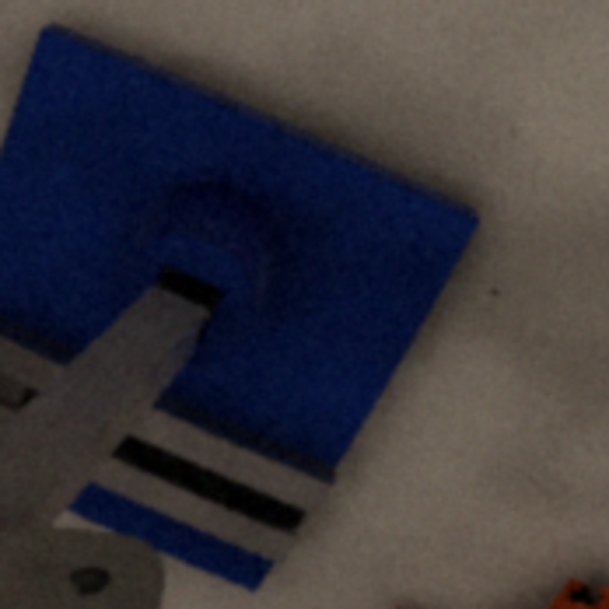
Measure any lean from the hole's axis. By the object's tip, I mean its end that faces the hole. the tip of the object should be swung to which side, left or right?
left
